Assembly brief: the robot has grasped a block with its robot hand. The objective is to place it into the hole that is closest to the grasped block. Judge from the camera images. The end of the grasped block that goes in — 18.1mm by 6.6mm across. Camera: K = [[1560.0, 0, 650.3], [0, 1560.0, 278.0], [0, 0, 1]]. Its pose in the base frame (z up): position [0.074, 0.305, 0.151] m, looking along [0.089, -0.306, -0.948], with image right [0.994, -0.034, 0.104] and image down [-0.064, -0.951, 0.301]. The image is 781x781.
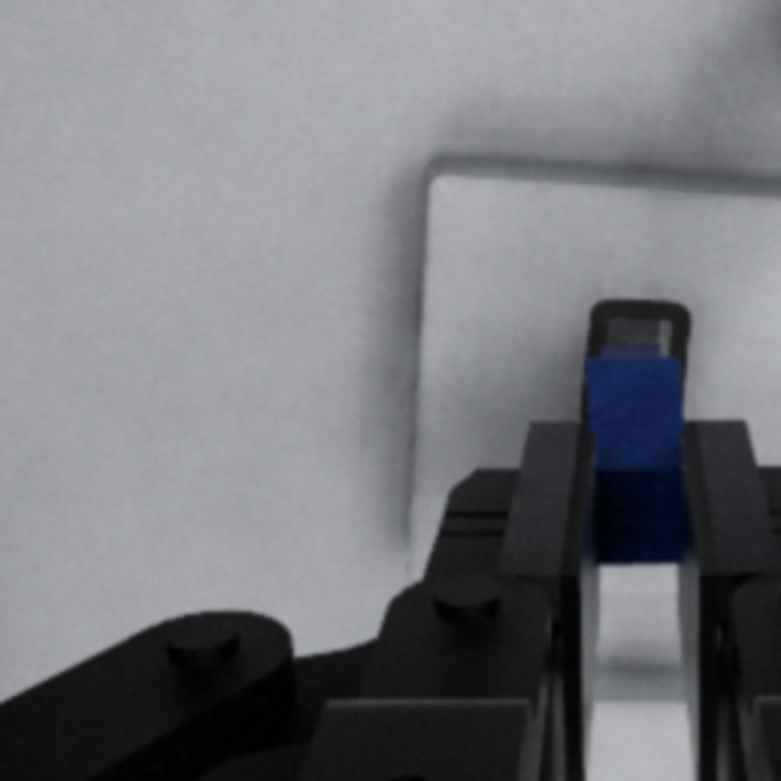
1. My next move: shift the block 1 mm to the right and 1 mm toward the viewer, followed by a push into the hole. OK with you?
Not yet. That move goes the wrong way. Tilt the block's rear end 3.1° to the right and 4.0° away from the viewer, pivoting on its leading end. Turn it 5.9° clockwise, as seen from its rear end. Move the block 1 mm to the right and 1 mm away from the viewer. Then slide it straight in.

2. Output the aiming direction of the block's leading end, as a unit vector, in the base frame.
[0.07, -0.06, -1.00]

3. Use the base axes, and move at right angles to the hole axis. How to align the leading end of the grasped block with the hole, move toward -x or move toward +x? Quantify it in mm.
1 mm +x

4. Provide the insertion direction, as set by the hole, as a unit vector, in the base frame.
[0.00, 0.00, -1.00]

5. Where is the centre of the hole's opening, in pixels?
[633, 398]

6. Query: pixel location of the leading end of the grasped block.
[632, 420]

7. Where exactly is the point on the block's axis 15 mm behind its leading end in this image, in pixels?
[635, 469]

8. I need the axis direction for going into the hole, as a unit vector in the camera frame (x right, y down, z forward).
[-0.10, -0.30, 0.95]

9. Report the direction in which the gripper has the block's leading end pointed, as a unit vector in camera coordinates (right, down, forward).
[-0.04, -0.25, 0.97]

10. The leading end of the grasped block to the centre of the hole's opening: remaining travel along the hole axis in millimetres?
8 mm

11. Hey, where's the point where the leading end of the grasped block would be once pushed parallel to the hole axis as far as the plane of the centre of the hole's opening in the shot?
[625, 393]
